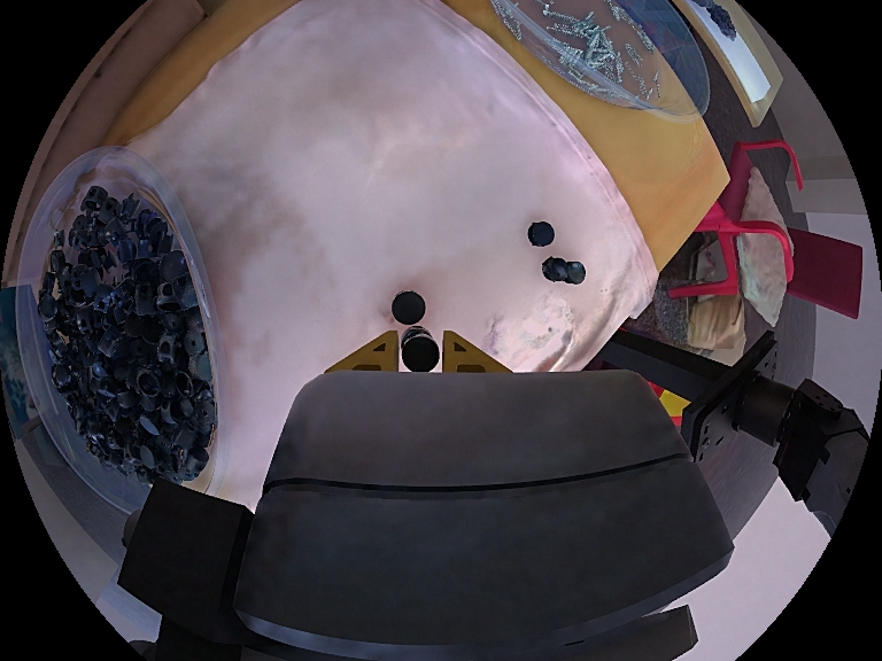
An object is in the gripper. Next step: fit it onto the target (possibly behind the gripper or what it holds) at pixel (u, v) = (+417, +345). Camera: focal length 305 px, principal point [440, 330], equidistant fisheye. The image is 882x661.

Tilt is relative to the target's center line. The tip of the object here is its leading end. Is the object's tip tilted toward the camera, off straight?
No.

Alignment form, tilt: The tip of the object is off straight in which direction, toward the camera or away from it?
The tip is off straight by 5.6° away from the camera.

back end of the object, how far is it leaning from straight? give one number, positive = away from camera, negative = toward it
-5.6°
